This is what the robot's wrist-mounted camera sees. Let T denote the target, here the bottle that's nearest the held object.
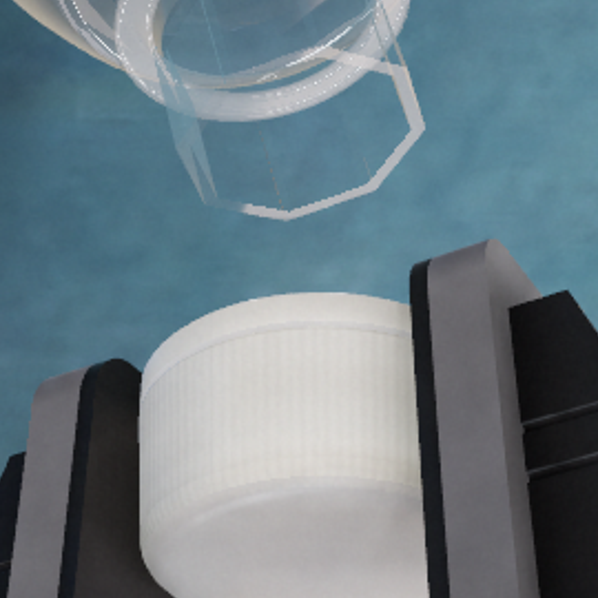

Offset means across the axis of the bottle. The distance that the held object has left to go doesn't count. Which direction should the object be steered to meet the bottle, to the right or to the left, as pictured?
It should be steered to the right.
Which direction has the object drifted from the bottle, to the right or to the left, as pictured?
It has drifted to the left.
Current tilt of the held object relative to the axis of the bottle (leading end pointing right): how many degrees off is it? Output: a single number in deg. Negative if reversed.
13
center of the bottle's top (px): [303, 138]
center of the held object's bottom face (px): [318, 387]
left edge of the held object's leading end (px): [147, 404]
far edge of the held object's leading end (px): [344, 470]
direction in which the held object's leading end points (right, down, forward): [-0.02, -0.79, 0.62]
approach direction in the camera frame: [-0.25, -0.75, 0.62]
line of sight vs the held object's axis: 59 degrees
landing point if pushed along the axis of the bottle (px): [250, 149]
